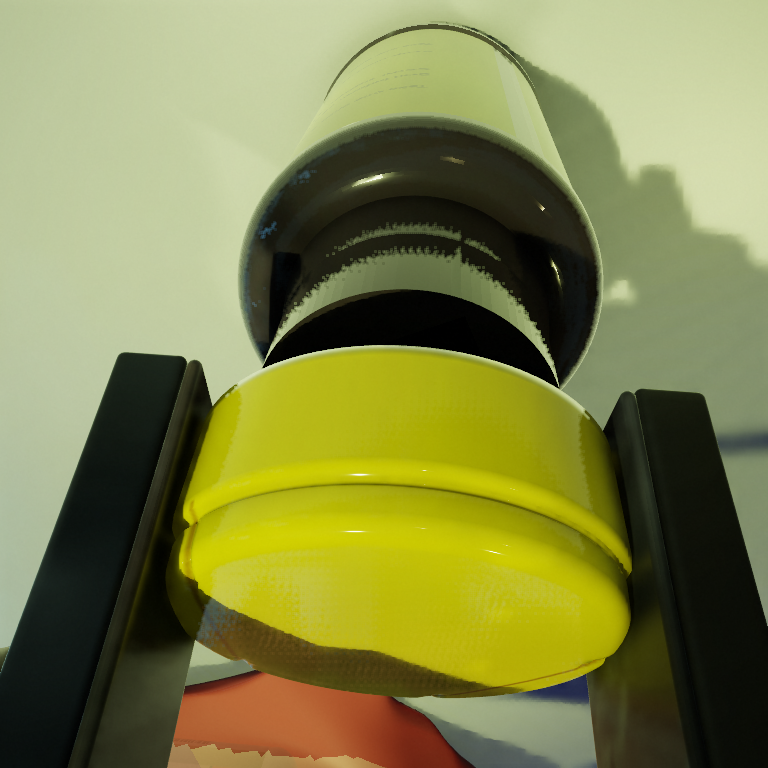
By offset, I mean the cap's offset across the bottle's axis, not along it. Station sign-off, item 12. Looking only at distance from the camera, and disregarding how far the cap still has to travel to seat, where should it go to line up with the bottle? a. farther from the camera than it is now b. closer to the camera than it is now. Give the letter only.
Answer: b

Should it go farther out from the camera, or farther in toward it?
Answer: Farther in toward the camera, 0.9 mm.

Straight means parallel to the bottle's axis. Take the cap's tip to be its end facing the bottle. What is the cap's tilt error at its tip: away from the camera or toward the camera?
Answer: The tip is off by 17.8° toward the camera.

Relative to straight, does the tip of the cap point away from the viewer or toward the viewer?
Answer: toward

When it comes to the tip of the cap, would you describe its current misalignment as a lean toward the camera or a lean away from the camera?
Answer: Toward
